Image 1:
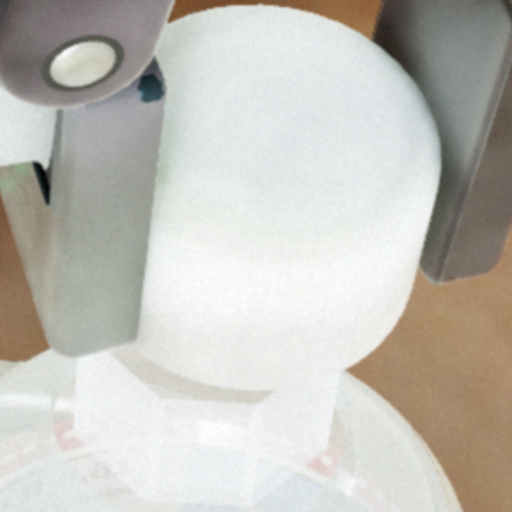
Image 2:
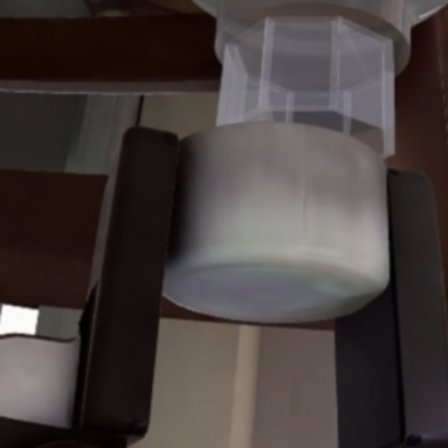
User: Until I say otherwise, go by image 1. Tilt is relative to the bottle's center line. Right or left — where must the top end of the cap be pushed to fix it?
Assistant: It must be pushed to the left.

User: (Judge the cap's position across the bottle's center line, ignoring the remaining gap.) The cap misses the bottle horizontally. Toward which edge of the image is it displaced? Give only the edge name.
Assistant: right

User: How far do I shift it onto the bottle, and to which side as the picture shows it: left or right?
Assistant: 2 mm to the left

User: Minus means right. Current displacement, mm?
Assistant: -2 mm

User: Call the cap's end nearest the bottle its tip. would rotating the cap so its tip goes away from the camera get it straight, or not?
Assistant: no

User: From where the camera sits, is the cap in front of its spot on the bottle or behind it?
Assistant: behind

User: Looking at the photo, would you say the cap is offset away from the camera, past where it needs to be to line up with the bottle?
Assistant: Yes
